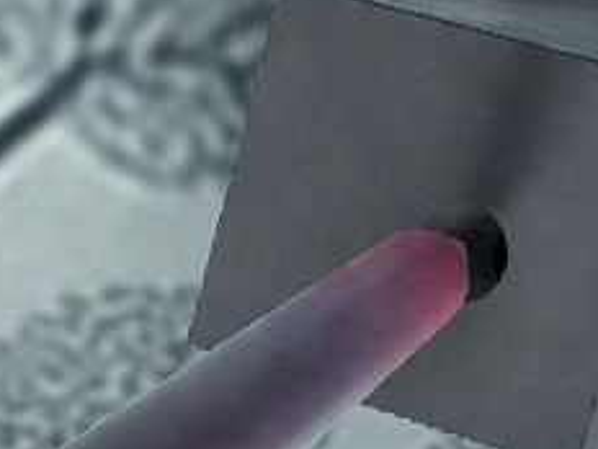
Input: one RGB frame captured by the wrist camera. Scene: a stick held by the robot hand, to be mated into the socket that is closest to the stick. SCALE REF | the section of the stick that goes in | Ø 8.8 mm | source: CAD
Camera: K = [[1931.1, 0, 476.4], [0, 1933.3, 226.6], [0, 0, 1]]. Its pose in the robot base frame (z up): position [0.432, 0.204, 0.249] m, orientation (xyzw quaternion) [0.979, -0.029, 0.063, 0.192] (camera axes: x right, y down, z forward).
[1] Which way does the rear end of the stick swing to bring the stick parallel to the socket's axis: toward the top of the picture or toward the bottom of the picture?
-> up

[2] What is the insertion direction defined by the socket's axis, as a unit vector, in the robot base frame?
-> [0.43, -0.40, -0.81]

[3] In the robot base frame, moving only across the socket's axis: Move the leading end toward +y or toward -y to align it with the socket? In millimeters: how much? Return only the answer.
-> 0.3 mm -y

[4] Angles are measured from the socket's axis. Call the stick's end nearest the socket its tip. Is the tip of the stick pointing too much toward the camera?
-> No

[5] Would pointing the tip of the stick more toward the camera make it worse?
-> No

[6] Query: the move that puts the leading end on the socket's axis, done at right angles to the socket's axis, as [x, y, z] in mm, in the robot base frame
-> [0.1, -0.3, 0.2]

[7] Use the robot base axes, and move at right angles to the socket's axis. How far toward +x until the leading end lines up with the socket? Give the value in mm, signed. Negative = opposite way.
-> 0.1
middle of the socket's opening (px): (460, 253)
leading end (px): (456, 250)
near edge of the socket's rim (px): (508, 257)
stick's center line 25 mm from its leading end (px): (395, 297)
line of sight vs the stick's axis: 15°
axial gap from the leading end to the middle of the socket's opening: 0.6 mm
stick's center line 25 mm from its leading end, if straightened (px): (352, 242)
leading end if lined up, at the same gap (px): (458, 253)
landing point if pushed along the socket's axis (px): (458, 250)
